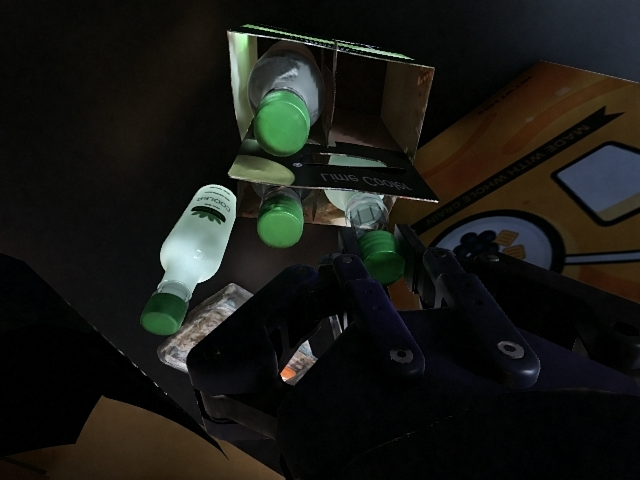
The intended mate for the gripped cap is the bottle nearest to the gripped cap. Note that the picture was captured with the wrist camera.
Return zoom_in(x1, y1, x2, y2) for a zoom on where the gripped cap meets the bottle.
zoom_in(320, 200, 420, 300)
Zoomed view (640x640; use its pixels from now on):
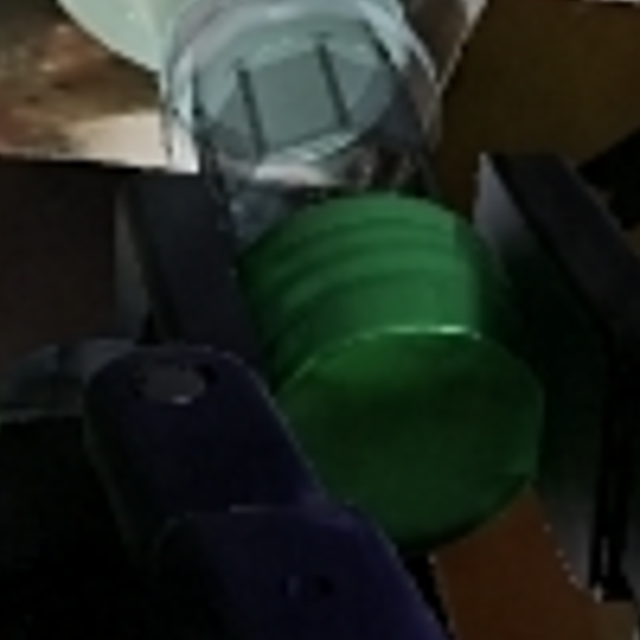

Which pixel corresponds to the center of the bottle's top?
(331, 221)

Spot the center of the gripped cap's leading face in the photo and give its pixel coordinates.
(352, 312)

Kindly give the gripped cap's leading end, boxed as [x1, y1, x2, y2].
[204, 187, 502, 427]

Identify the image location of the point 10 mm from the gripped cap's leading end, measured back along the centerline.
(377, 390)

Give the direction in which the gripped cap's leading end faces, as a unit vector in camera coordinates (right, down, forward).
[-0.06, -0.60, 0.80]

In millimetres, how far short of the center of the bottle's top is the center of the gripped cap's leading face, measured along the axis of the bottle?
8.4 mm

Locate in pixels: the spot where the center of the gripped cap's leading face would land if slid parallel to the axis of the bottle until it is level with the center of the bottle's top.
(335, 254)

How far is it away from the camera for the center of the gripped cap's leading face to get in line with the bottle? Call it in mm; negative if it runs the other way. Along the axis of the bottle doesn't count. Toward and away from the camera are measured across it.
-3.6

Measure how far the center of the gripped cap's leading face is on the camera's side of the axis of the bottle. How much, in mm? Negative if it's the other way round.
-3.6
